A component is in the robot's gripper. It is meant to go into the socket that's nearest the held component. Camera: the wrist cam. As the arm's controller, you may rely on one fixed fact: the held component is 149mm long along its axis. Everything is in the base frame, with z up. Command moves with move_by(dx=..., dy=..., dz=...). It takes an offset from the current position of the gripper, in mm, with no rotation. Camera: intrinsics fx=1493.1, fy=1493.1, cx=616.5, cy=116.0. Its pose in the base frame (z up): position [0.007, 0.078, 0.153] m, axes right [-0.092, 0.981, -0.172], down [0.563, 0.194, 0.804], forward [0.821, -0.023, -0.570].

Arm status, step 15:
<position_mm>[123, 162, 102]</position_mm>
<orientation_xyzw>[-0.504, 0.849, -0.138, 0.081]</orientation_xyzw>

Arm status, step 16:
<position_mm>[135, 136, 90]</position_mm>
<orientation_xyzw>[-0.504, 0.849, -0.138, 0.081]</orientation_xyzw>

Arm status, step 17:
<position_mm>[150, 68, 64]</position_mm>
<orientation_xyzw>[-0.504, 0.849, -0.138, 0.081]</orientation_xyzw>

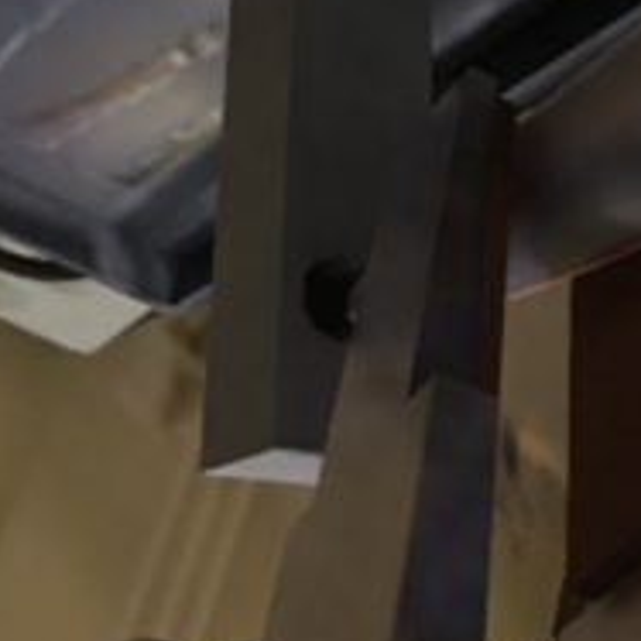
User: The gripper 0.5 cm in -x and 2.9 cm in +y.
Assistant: move_by(dx=-5, dy=29, dz=0)
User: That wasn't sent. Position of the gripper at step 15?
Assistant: [123, 162, 102]
